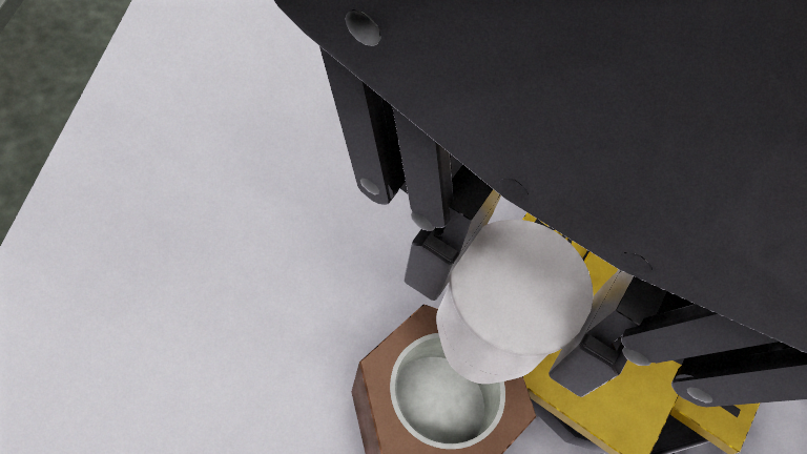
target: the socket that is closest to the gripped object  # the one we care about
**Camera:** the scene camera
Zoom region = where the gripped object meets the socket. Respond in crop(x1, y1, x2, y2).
crop(320, 154, 620, 454)
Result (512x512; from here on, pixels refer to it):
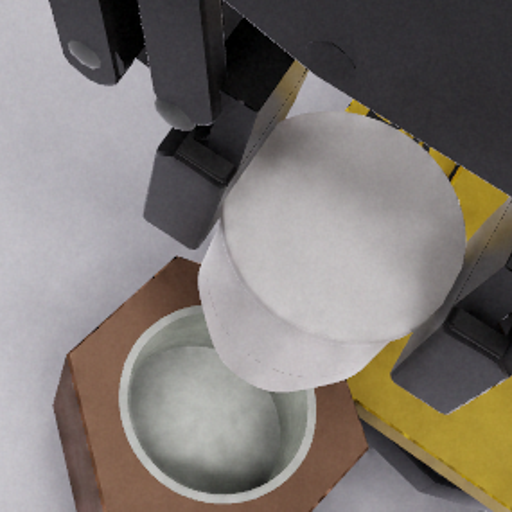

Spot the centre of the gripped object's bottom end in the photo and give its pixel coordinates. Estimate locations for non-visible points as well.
[290, 300]

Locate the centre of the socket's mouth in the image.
[218, 400]

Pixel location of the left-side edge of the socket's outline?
[126, 397]

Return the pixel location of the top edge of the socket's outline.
[215, 311]

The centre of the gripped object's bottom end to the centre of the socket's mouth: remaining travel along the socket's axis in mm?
16.4 mm

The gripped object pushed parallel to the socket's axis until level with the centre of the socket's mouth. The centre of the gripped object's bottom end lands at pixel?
[260, 340]

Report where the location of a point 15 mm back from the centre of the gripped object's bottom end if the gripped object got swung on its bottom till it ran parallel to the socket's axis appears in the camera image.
[322, 256]

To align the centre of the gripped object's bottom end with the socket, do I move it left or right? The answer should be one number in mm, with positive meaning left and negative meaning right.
6.0

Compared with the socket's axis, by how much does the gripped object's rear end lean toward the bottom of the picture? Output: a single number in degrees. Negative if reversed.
1

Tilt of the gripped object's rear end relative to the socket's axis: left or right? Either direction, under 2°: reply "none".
none

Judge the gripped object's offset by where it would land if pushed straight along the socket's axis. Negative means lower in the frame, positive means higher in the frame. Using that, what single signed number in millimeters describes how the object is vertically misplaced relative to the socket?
+8.3 mm

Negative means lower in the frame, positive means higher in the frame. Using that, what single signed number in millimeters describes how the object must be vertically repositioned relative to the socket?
-8.3 mm
